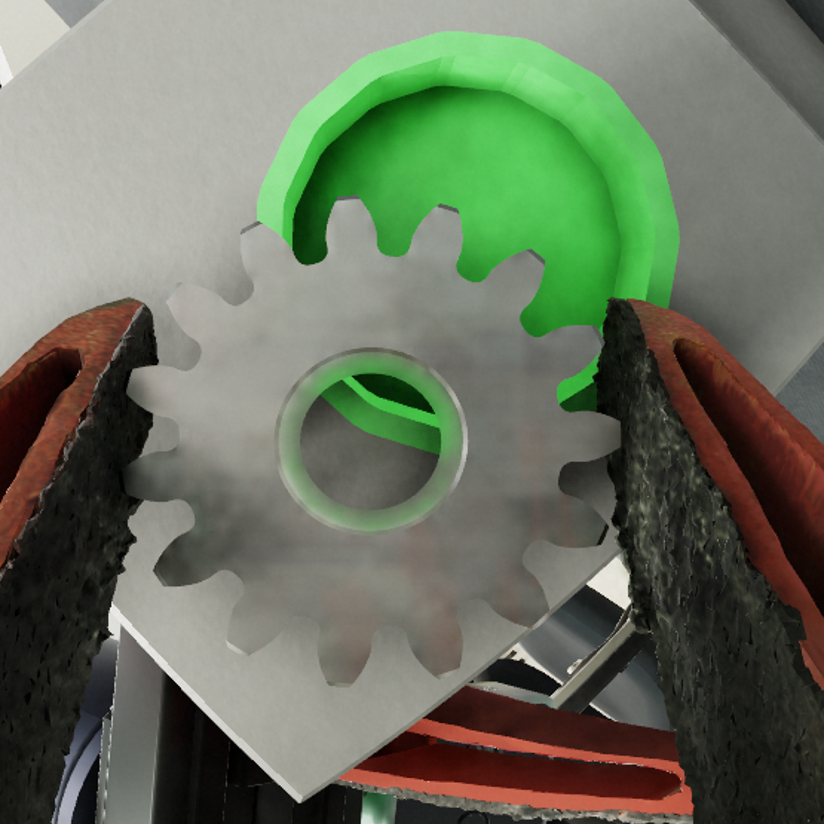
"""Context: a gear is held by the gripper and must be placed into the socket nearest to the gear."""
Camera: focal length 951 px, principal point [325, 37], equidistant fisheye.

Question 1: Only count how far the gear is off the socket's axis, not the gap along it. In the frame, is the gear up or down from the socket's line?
It's down from the line in the frame.
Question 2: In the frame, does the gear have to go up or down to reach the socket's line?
It has to go up in the frame.
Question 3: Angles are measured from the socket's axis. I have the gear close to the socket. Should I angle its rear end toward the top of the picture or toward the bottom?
Bottom
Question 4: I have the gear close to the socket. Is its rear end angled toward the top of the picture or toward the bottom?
Top
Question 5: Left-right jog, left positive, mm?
-11.6 mm
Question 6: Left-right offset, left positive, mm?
11.6 mm
